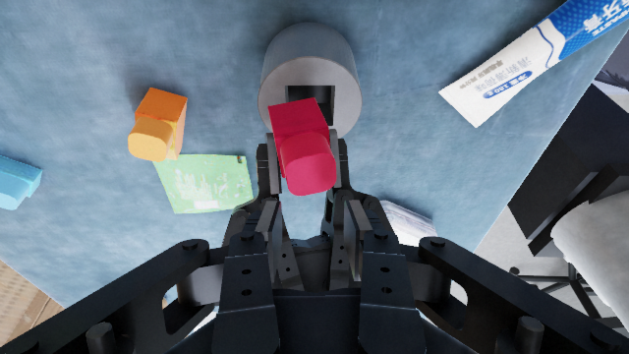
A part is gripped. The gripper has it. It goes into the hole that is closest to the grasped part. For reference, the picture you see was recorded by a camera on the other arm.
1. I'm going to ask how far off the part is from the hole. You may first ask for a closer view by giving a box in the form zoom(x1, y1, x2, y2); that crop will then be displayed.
zoom(200, 50, 350, 200)
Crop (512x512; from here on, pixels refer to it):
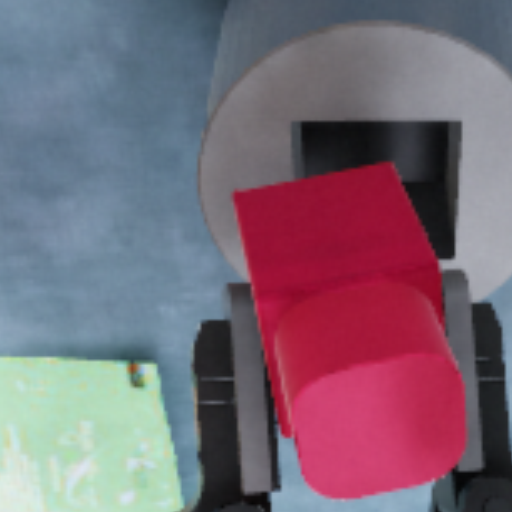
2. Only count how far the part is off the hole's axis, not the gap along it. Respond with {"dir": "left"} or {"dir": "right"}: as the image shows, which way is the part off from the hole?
{"dir": "left"}
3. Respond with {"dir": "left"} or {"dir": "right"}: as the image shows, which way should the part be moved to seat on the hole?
{"dir": "right"}
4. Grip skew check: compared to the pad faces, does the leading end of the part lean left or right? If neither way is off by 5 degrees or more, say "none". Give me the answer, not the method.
none
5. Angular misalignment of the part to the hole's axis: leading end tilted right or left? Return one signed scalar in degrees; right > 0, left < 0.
-11
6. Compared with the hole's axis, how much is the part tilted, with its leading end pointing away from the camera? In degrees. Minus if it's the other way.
6
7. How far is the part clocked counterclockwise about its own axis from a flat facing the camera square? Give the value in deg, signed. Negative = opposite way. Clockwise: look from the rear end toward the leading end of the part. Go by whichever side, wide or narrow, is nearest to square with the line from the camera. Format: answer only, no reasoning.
-9
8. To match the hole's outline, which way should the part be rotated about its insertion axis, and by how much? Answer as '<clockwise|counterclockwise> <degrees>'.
clockwise 4
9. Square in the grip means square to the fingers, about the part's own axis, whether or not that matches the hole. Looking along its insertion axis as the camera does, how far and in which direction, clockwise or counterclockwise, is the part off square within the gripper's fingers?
It's 9° counterclockwise off square in the fingers.
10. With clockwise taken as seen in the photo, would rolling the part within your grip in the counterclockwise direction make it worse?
Yes
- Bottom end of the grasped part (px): [322, 246]
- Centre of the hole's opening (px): [376, 194]
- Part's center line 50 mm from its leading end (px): [372, 401]
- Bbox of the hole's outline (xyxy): [289, 120, 462, 261]
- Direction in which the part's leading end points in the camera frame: [-0.21, -0.63, 0.74]
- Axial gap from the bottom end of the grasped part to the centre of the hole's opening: 18.7 mm
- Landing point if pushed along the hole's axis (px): [324, 192]
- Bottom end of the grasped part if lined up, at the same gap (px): [377, 248]
